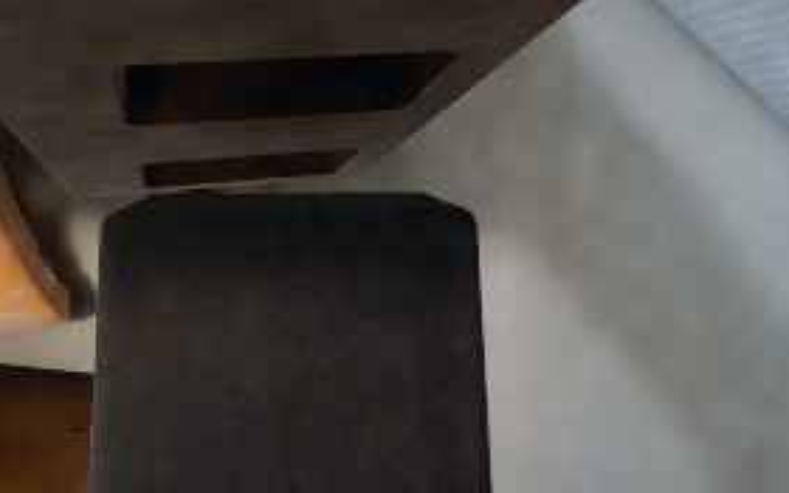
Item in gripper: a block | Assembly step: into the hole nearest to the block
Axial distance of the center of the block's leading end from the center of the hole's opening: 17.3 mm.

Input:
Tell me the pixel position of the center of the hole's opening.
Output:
[281, 91]
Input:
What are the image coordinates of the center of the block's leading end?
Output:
[289, 198]
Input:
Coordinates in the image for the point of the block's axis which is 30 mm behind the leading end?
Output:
[291, 414]
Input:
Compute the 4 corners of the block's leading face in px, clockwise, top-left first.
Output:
[98, 211], [143, 194], [428, 189], [479, 205]
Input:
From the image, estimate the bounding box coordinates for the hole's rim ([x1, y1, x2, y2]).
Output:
[107, 50, 464, 126]
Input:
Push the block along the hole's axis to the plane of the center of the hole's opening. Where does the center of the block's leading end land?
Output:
[278, 89]
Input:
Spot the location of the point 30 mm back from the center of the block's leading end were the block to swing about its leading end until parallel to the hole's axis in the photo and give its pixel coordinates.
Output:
[312, 428]
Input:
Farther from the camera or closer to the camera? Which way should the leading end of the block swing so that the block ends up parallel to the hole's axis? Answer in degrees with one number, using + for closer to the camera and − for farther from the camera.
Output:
-13
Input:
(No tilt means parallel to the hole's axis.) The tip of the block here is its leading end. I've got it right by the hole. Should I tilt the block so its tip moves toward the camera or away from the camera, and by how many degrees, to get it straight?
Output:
Tip away from the camera, 13°
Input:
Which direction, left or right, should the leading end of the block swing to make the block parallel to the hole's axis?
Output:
left
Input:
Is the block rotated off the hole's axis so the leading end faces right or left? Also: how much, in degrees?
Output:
right, 6 deg
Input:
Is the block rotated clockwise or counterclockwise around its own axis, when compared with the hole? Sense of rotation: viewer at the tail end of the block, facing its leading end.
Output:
counterclockwise
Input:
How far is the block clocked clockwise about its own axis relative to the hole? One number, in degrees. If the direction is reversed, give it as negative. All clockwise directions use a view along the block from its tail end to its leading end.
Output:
-8
